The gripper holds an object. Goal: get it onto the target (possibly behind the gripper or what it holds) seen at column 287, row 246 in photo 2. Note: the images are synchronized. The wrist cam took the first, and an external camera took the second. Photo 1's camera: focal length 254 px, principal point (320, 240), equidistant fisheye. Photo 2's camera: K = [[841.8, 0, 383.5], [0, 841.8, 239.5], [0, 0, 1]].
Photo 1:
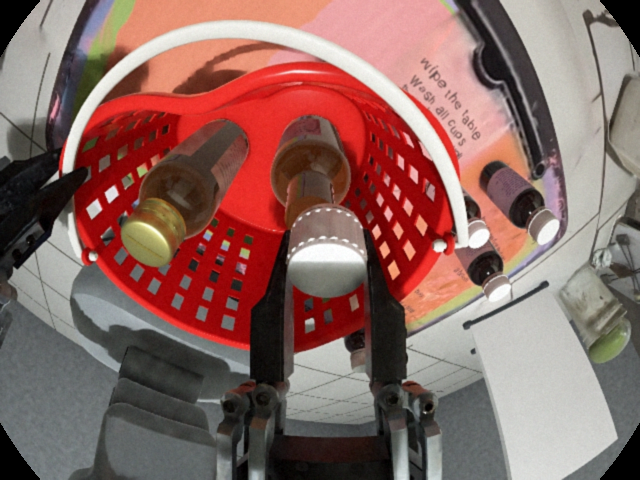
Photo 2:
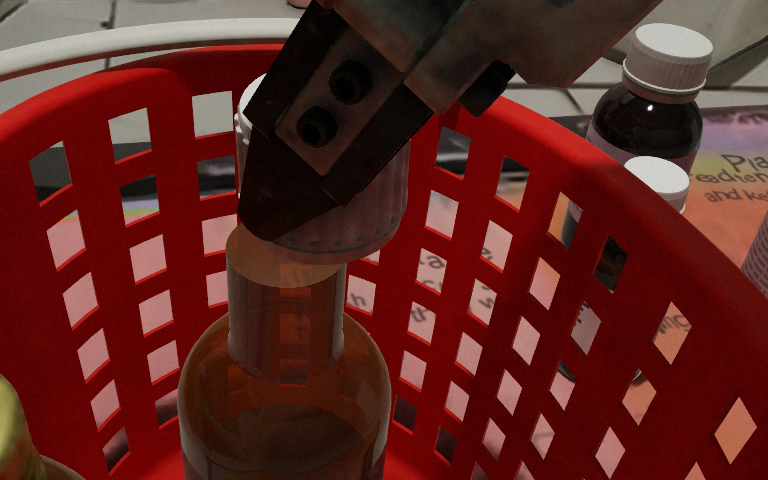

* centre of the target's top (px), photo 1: (310, 218)
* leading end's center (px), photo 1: (327, 232)
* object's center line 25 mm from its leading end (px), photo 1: (326, 273)
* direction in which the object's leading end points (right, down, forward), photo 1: [0.03, -0.64, 0.77]
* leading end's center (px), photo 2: (323, 212)
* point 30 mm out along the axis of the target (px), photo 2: (289, 115)
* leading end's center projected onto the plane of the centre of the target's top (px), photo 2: (322, 234)
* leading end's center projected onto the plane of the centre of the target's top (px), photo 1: (326, 224)
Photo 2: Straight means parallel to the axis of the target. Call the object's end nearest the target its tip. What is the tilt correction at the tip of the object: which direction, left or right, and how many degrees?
Left, 2.1°
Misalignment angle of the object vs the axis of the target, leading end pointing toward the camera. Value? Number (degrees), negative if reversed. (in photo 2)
-2.8
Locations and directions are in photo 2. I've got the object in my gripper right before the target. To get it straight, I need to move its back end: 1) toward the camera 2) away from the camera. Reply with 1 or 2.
2
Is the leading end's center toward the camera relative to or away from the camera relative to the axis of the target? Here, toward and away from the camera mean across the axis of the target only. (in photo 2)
away
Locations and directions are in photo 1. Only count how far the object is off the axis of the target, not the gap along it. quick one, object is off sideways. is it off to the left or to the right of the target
to the right
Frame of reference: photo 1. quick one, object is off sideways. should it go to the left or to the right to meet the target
to the left
